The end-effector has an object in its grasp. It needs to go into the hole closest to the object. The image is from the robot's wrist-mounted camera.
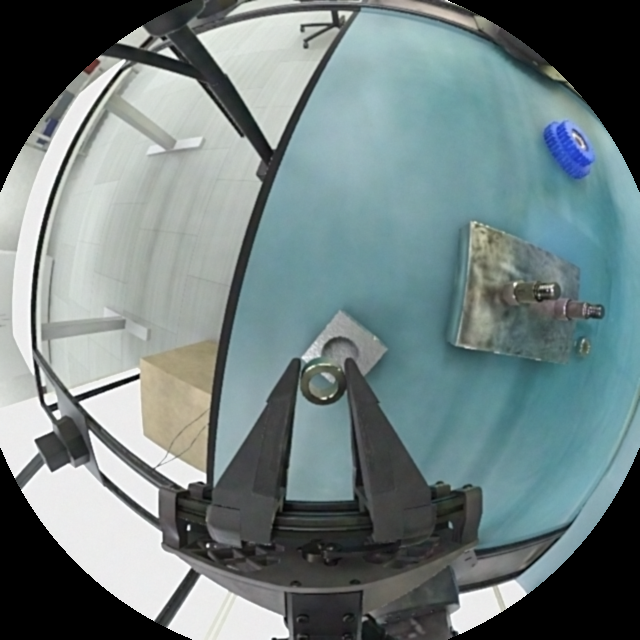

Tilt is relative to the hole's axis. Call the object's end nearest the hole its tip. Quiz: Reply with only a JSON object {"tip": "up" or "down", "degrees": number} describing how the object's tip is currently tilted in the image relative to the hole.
{"tip": "up", "degrees": 6}
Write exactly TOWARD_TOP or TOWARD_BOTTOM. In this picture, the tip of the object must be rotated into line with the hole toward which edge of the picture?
TOWARD_BOTTOM
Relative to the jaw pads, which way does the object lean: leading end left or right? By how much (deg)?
Left, 1°
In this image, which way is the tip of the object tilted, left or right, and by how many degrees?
Left, 10 degrees
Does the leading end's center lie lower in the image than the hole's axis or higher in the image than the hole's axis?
Lower
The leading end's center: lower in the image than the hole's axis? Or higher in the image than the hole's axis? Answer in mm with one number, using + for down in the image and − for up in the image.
+5.3
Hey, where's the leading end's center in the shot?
[322, 376]
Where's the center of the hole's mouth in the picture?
[339, 355]
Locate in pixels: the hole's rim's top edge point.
[340, 336]
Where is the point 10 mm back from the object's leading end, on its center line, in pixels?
[323, 384]
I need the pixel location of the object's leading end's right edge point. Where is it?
[343, 376]
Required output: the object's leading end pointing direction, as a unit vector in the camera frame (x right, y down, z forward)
[-0.03, -0.17, 0.98]
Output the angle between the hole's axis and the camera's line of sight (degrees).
13°
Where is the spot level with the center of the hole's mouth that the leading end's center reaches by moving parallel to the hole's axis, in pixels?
[328, 362]
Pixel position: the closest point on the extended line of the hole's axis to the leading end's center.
[336, 368]
